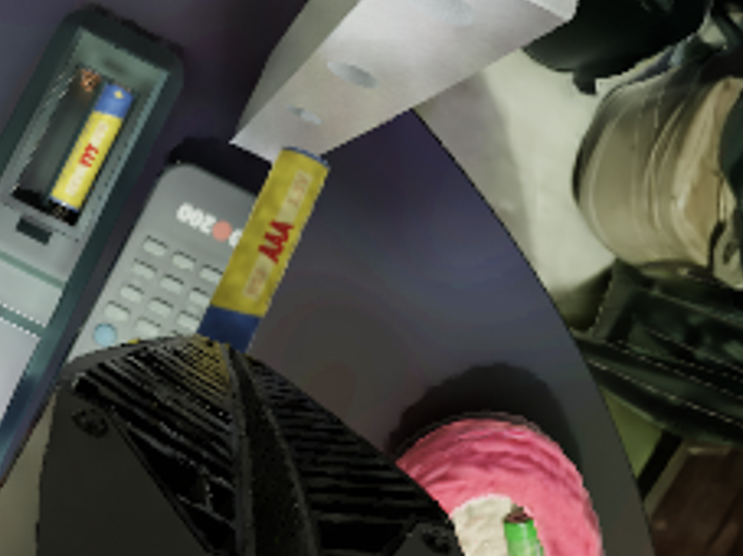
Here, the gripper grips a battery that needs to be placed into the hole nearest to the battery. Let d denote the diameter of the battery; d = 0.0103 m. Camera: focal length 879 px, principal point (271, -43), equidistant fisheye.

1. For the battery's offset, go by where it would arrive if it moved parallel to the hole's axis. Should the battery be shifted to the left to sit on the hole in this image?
No
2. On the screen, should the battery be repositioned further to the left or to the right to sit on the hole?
It should be repositioned further to the right.
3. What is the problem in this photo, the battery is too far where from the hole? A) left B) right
A
